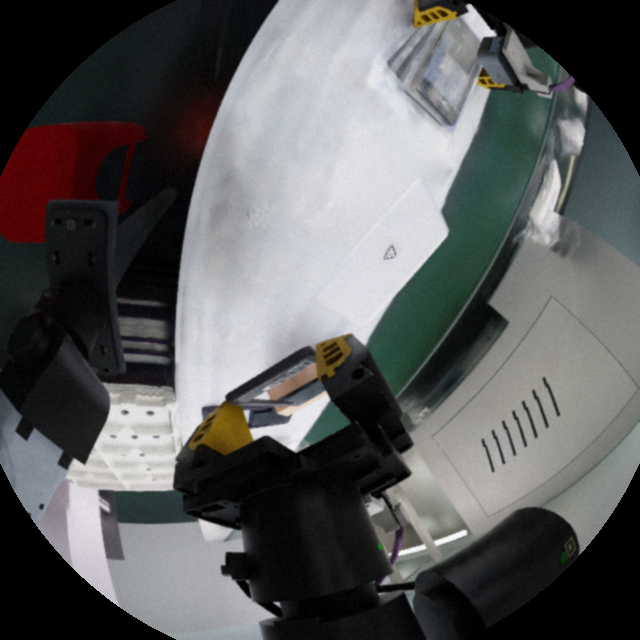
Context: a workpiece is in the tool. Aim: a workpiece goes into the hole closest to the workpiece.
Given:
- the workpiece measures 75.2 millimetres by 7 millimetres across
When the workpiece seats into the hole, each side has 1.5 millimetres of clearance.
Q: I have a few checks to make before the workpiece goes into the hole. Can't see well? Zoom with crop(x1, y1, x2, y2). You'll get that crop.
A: crop(210, 270, 400, 460)
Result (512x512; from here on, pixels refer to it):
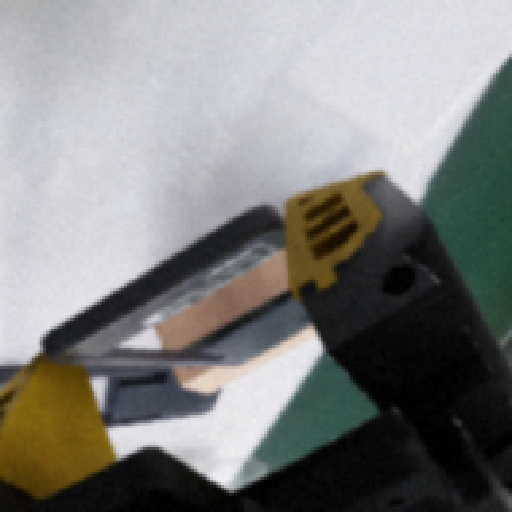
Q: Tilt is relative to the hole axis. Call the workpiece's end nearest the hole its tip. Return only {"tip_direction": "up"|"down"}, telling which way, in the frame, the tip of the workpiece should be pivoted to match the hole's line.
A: {"tip_direction": "down"}
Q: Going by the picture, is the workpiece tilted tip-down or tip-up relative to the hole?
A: tip-up
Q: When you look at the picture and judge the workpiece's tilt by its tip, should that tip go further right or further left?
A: The tip should go further left.
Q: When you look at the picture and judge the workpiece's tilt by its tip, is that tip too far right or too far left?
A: The tip is too far right.
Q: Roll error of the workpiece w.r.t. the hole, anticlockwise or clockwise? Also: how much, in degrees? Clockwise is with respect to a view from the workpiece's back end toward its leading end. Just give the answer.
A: Clockwise, 1°
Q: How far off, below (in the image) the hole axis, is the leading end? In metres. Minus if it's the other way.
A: 0.0053
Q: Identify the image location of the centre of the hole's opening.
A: (261, 317)
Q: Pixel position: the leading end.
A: (301, 324)
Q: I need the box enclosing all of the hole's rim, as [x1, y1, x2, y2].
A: [190, 269, 334, 362]
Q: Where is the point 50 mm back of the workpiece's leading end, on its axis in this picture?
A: (271, 317)
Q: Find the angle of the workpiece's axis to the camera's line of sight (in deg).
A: 14°
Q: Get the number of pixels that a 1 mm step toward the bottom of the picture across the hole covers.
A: 2.0
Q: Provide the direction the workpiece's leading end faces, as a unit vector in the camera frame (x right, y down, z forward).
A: [0.25, 0.33, 0.91]
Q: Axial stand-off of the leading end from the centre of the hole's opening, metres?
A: Hard to tell at this size: roughly 0.0000 to 0.0290 m. A closer look would settle it.
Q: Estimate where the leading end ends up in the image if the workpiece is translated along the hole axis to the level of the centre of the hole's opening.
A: (303, 326)
